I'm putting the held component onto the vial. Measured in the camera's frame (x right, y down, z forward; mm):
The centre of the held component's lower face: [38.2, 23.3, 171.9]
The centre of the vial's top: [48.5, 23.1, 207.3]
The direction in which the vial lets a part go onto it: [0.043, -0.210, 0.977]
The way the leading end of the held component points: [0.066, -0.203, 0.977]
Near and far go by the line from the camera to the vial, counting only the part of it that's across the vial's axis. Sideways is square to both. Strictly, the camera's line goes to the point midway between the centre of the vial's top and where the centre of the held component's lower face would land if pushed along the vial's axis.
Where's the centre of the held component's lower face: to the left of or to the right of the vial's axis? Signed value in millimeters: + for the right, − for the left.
-4

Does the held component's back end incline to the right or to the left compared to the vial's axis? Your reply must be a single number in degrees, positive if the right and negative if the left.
-1

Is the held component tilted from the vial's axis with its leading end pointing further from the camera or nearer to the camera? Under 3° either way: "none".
none

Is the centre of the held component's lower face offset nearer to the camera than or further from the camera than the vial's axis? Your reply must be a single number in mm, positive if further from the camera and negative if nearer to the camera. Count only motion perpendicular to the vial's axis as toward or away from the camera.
-11
